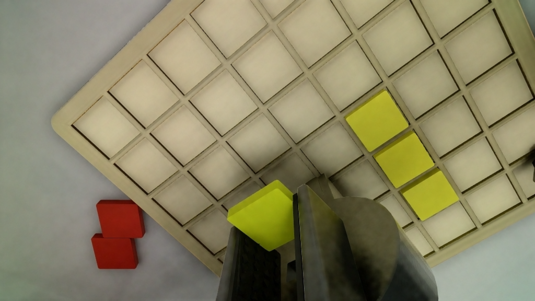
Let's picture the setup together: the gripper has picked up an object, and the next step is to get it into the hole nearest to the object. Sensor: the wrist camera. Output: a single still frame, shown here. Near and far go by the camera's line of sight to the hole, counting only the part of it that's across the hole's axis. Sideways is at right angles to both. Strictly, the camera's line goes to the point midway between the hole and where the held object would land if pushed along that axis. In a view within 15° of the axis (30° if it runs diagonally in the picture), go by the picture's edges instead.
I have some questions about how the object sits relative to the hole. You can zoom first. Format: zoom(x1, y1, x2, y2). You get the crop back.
zoom(210, 121, 390, 301)
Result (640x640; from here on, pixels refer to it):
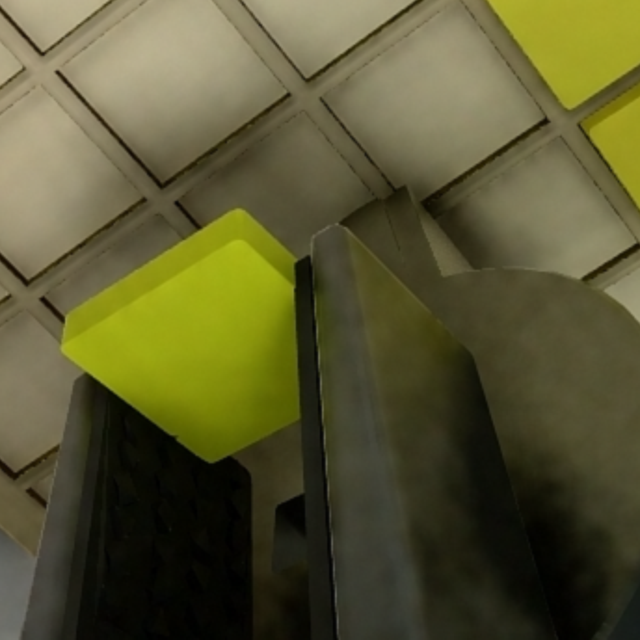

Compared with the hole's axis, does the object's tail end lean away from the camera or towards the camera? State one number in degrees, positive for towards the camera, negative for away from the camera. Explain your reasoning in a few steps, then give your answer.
If it were straight, the object would be seen about 58° from end-on
It's seen about 51° from end-on
Its tail end leans 58 - 51 = 7° towards the camera, so its leading end points away from the camera
Final answer: +7

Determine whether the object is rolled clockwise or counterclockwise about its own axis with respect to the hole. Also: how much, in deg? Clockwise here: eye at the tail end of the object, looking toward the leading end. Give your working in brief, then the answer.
Across its leading end, its midline runs from [209, 448] to [386, 356]
Matched to the hole, that would run from [209, 450] to [386, 355]
So it's rolled about 1° clockwise
Final answer: 1° clockwise

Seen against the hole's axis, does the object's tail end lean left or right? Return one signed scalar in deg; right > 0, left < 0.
-6

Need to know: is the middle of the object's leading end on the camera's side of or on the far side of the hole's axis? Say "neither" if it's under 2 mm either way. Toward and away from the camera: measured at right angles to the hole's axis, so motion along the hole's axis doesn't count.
neither

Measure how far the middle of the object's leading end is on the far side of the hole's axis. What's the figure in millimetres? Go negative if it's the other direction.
+0.5
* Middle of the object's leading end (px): [294, 404]
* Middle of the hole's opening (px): [378, 491]
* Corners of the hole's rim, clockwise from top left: [275, 506], [487, 407], [498, 475], [270, 575]
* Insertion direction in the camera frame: [0.62, 0.72, 0.31]
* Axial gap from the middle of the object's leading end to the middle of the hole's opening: 15.8 mm
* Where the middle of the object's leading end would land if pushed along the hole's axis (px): [374, 491]
